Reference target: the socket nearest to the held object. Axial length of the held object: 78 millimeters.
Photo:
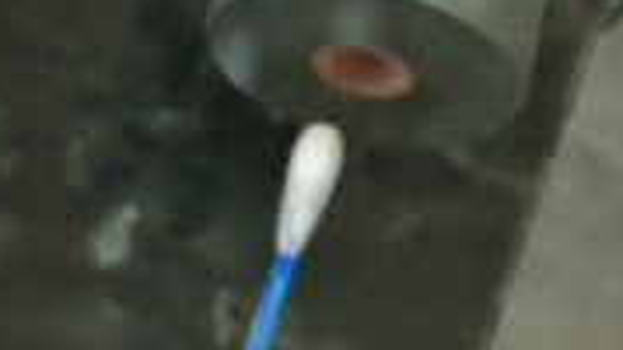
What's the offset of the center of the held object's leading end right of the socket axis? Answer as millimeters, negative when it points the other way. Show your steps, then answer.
Leading end at (326, 126), socket at (362, 71)
Gap along the axis ≈ 5.9 mm
Pushed straight in, it lands at (338, 83)
Its miss has a component of 20.9 px left
Scale that way ≈ 8.41 px/mm
Offset = 20.9 / 8.41 = 2.5 mm
So: -2.5
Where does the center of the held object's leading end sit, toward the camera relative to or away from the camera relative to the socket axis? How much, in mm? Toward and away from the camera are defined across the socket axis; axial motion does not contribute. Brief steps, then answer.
Leading end at (326, 126), socket at (362, 71)
Gap along the axis ≈ 5.9 mm
Pushed straight in, it lands at (338, 83)
Its miss has a component of 17.0 px away from the camera
Scale that way ≈ 3.94 px/mm
Offset = 17.0 / 3.94 = 4.3 mm
So: Away, 4.3 mm
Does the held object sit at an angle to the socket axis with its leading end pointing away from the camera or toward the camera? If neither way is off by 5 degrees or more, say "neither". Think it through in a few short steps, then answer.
If it were straight, the held object would be seen about 64° from end-on
It's seen about 73° from end-on
Its back end leans 73 - 64 = 9° away from the camera, so its leading end points toward the camera
So: Toward
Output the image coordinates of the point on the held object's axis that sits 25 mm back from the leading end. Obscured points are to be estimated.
(265, 325)
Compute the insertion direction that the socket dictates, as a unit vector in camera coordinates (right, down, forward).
[0.24, -0.90, 0.37]
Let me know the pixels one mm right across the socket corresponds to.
8.5
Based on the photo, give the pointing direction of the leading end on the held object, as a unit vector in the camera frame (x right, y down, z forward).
[0.29, -0.93, 0.22]
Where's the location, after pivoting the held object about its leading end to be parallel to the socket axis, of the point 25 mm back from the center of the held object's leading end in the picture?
(276, 321)
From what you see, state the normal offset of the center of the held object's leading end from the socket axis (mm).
5.0 mm
